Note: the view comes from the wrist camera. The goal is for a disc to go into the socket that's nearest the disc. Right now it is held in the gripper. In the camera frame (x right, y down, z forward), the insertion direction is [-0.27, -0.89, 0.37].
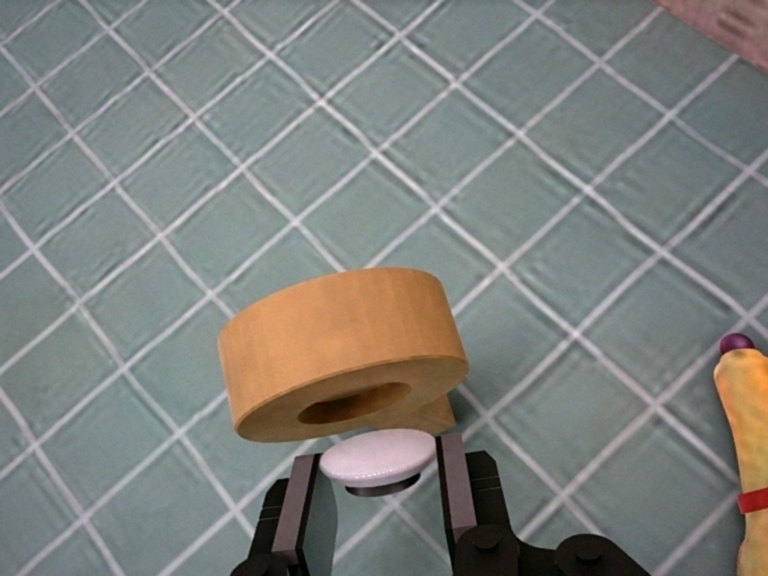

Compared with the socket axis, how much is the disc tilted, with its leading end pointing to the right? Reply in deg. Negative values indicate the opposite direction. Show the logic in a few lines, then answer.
Leading end at [375, 439]
10 mm back along its center line: [382, 477]
If it were straight, that would be at [386, 478]
The difference has a component of 3.3 px to the left
At about 4.07 px/mm, that's 3.3 / 4.07 = 0.8 mm
Its rear end leans asin(0.8 / 10) = 5° that way, so its leading end points to the right
Answer: +5

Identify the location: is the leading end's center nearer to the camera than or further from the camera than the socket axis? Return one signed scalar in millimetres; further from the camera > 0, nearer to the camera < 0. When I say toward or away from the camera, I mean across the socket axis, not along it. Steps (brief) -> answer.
Leading end at [375, 439], socket at [355, 404]
Gap along the axis ≈ 12.5 mm
Pushed straight in, it lands at [362, 391]
Its miss has a component of 10.2 px nearer to the camera
Scale that way ≈ 0.94 px/mm
Offset = 10.2 / 0.94 = 10.9 mm
Answer: -10.9

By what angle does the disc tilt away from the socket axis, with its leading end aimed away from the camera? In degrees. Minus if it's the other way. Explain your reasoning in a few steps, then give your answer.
If it were straight, the disc would be seen about 79° from end-on
It's seen about 109° from end-on
Its rear end leans 109 - 79 = 30° further from the camera, so its leading end points nearer to the camera
Answer: -30

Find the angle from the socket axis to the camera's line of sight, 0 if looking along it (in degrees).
76

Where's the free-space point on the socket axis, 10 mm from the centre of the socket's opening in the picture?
[364, 440]

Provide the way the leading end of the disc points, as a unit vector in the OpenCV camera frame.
[-0.17, -0.98, -0.13]
